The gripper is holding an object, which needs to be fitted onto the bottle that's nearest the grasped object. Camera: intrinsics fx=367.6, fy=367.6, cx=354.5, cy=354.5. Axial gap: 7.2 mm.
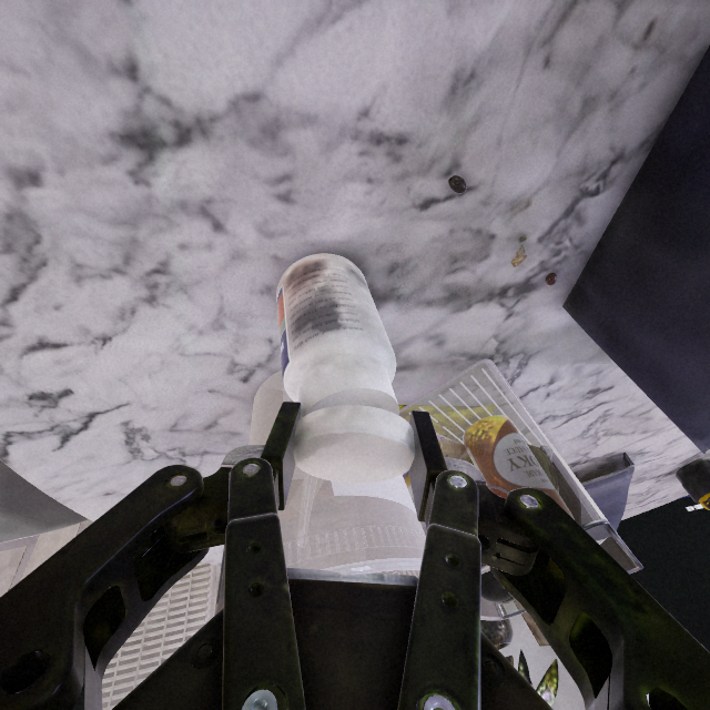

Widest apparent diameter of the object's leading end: 120 px
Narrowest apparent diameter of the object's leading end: 56 px
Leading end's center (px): (354,435)
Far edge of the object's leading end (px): (360,460)
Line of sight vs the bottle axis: 55°
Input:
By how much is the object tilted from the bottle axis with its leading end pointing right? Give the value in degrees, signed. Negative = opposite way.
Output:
13
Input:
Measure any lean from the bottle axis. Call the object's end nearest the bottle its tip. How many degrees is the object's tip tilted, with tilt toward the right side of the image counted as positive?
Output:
13°
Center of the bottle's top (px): (350,421)
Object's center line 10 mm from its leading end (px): (353,460)
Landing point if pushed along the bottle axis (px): (350,420)
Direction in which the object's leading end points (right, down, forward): [0.03, -0.77, 0.63]
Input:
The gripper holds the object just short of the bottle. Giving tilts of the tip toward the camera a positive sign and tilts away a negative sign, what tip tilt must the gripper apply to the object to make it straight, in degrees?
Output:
-5°
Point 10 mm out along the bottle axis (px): (355,442)
